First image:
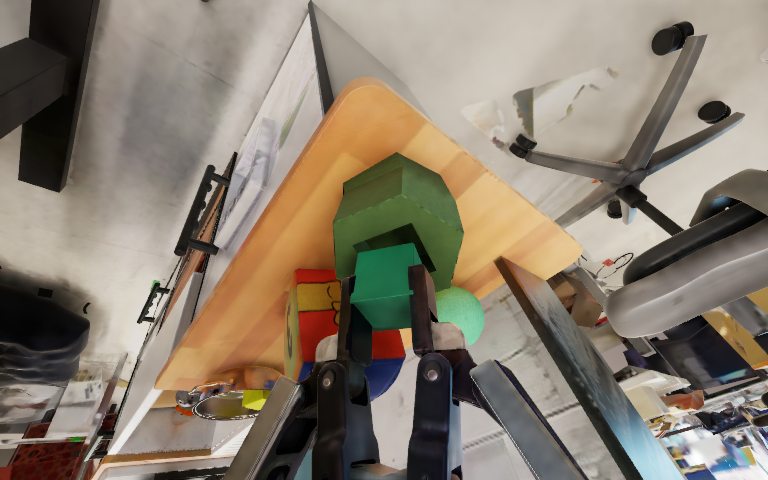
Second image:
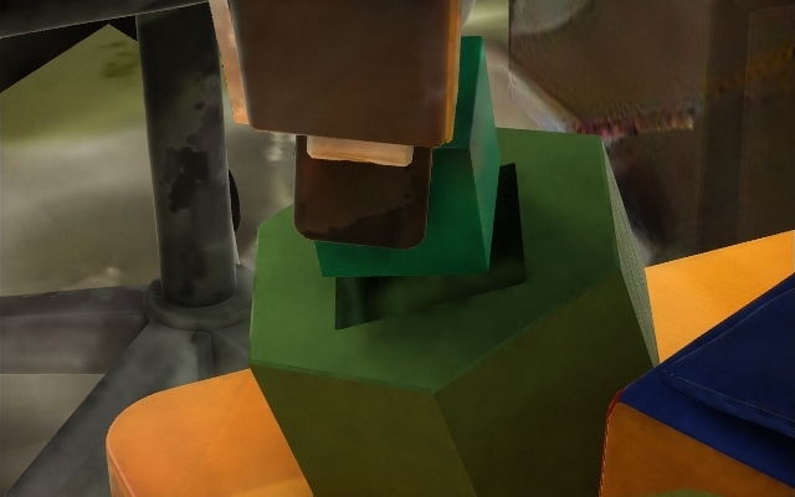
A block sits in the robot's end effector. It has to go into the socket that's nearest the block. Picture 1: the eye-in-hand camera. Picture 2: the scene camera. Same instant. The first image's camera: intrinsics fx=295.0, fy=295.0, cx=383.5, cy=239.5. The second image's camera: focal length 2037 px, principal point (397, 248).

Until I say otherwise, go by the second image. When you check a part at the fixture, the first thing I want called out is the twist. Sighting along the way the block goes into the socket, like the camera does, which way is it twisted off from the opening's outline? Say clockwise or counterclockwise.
clockwise
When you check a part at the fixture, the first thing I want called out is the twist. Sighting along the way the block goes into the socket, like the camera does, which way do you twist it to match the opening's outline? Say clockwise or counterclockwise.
counterclockwise
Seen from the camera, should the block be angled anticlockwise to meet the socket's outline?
Yes
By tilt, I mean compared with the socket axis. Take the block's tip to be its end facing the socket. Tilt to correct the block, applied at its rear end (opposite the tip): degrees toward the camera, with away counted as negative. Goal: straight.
-7.1°
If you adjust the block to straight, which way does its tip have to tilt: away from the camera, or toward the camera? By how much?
Toward the camera, 7.1 degrees
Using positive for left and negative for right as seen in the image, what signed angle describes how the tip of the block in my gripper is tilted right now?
8.7°
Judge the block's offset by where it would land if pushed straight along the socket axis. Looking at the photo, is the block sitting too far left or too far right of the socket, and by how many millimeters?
Too far left, 0.7 mm
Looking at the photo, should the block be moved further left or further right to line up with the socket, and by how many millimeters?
Further right, 0.7 mm
